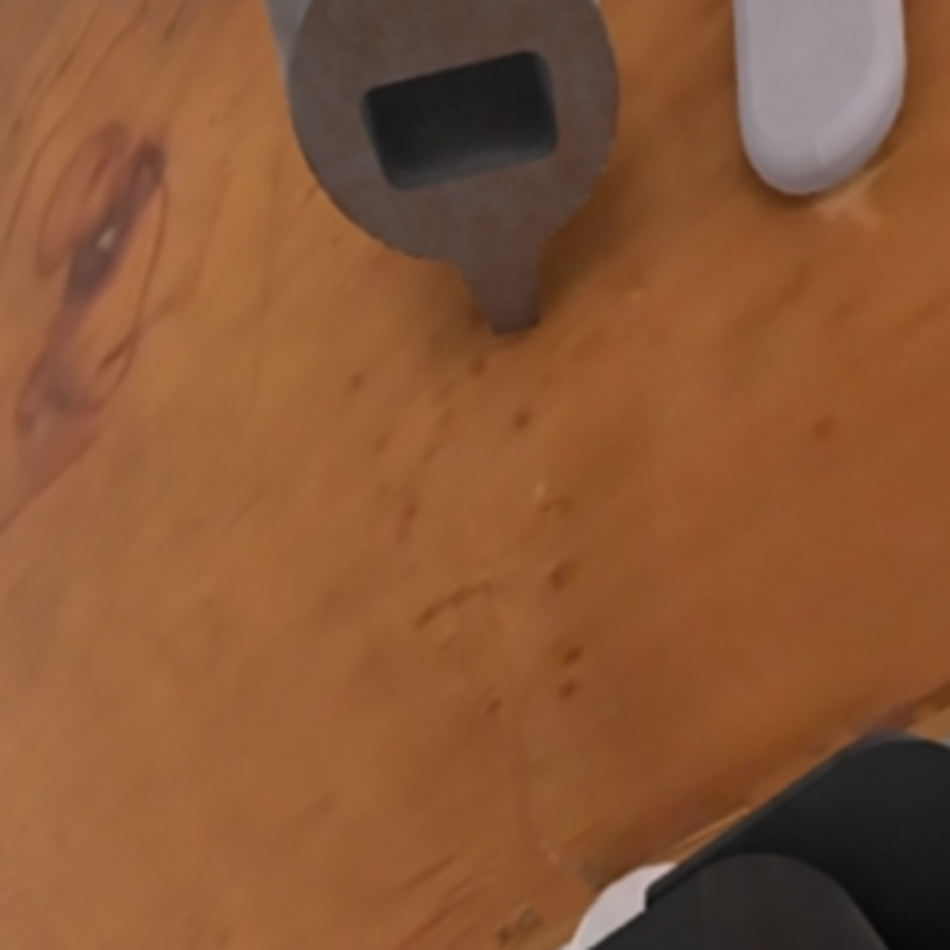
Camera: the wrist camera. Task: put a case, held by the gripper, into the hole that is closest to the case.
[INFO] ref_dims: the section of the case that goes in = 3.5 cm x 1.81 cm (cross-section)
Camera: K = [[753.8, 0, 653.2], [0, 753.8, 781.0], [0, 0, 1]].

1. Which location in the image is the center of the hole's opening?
(463, 125)

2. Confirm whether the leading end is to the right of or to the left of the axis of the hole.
Left

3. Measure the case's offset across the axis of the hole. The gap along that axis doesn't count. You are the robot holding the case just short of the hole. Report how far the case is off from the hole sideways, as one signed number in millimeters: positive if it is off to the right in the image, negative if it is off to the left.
-8 mm

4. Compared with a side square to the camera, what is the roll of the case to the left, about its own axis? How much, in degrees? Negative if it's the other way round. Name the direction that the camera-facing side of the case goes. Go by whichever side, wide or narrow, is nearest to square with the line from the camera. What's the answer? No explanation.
-27

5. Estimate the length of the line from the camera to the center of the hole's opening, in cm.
20.5 cm

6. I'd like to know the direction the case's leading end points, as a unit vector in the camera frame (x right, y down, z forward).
[-0.49, -0.78, 0.38]

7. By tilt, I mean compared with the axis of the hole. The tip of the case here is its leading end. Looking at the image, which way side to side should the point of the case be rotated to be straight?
Right

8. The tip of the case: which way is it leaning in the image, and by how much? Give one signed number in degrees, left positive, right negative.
15°

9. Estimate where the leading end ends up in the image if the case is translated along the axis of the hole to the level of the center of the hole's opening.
(426, 133)

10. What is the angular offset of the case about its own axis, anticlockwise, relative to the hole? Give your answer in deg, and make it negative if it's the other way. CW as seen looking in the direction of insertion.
-27

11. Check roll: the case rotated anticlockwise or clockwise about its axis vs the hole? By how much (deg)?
Clockwise, 27°

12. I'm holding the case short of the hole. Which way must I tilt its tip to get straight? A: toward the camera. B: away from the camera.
A

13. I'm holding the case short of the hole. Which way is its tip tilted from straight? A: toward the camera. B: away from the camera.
B

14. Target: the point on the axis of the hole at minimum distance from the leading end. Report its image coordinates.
(668, 874)

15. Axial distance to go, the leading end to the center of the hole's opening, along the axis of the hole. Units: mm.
156 mm

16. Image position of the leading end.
(624, 886)
